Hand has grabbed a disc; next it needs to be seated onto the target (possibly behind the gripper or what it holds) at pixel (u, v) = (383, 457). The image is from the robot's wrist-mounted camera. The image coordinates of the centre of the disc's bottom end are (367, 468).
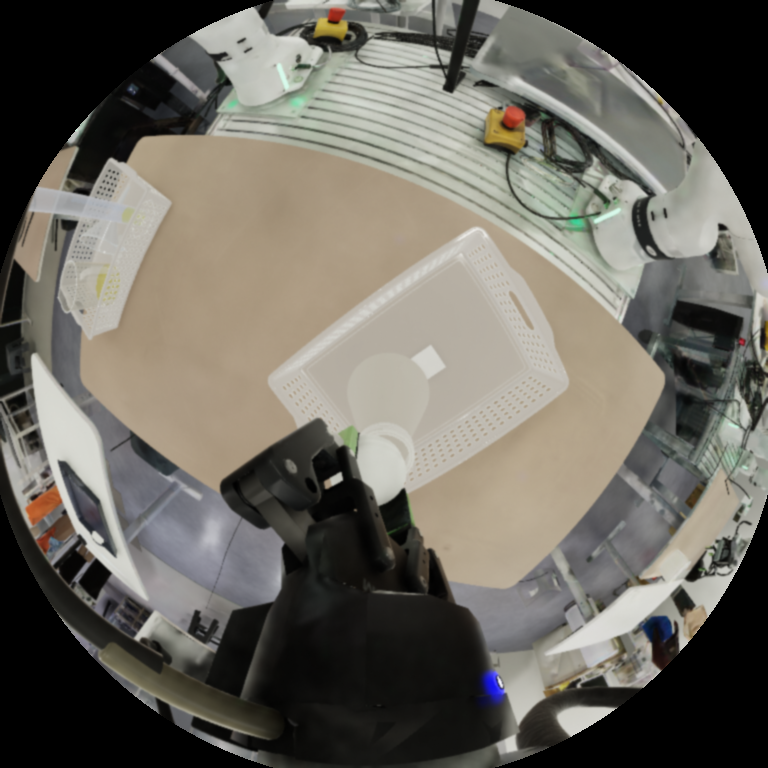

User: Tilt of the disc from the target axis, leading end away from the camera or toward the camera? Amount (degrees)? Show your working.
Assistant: If it were straight, the disc would be seen about 34° from end-on
It's seen about 28° from end-on
Its tail end leans 34 - 28 = 6° toward the camera, so its leading end points away from the camera
Final answer: away, 6 degrees

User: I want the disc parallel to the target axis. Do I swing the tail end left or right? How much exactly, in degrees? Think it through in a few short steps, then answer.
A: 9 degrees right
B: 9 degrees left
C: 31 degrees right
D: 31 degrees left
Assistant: Leading end at (367, 468)
10 mm back along its center line: (368, 474)
If it were straight, that would be at (365, 476)
The difference has a component of 2.3 px right
At about 1.46 px/mm, that's 2.3 / 1.46 = 1.6 mm
Its tail end leans asin(1.6 / 10) = 9° that way, so its leading end points left
Final answer: B

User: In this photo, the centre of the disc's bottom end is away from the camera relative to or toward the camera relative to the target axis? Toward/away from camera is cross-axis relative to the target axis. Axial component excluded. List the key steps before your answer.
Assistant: Leading end at (367, 468), target at (383, 457)
Gap along the axis ≈ 8.2 mm
Pushed straight on, it lands at (368, 462)
Its miss has a component of 6.4 px away from the camera
Scale that way ≈ 1.13 px/mm
Offset = 6.4 / 1.13 = 5.7 mm
Final answer: away

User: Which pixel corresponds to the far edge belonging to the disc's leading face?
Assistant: (364, 498)

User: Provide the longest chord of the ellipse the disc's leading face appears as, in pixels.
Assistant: 73 px

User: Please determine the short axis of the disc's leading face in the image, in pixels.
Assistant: 64 px

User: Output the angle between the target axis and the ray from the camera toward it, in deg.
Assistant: 31 degrees

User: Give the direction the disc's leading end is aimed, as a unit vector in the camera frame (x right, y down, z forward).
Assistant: [-0.14, -0.17, 0.98]

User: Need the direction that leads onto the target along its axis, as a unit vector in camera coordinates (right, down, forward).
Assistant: [0.04, -0.27, 0.96]

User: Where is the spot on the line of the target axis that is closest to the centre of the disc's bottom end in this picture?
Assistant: (383, 463)
